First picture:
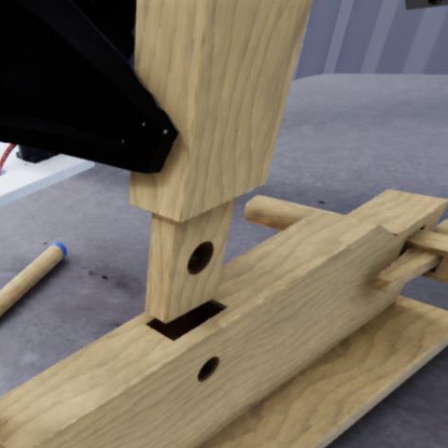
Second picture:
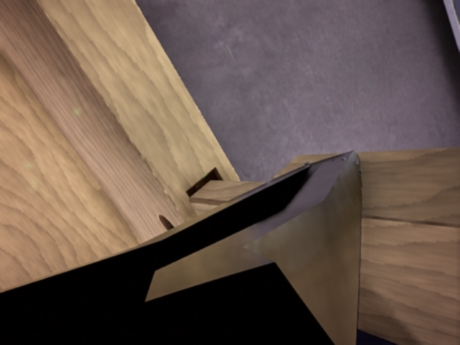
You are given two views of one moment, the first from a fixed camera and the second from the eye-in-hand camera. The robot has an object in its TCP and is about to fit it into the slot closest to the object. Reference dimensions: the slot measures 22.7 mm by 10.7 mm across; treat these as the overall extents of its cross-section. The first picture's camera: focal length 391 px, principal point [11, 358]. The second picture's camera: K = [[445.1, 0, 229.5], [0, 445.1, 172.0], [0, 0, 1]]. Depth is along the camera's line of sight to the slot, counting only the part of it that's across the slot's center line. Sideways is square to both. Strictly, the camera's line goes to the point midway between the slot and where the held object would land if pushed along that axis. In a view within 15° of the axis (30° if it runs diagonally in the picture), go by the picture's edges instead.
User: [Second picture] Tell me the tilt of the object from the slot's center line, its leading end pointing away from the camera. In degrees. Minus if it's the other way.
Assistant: +1.3

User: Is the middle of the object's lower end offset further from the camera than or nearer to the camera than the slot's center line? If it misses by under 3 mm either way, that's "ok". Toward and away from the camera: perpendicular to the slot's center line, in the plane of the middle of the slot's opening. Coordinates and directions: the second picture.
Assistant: ok

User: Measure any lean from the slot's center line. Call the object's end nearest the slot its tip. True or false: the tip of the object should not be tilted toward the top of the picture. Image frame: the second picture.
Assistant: False

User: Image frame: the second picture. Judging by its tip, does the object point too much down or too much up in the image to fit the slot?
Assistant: down
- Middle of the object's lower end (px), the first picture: [179, 305]
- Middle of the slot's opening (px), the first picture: [186, 315]
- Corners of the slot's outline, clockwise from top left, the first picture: [146, 323], [197, 293], [226, 306], [173, 340]
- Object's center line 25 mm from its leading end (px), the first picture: [189, 233]
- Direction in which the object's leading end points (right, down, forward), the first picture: [0.16, 0.73, 0.66]
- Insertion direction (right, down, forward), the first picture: [0.21, 0.72, 0.66]
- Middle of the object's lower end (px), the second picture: [217, 219]
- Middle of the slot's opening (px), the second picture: [221, 211]
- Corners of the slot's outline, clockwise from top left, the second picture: [187, 192], [215, 168], [251, 228], [226, 252]
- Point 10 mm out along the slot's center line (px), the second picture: [240, 215]
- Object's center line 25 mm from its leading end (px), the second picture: [271, 228]
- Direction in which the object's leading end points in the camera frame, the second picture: [-0.54, 0.00, 0.84]
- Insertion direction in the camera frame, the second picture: [-0.55, -0.04, 0.83]
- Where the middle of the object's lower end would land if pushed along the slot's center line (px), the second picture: [213, 218]
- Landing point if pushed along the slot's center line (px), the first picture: [178, 311]
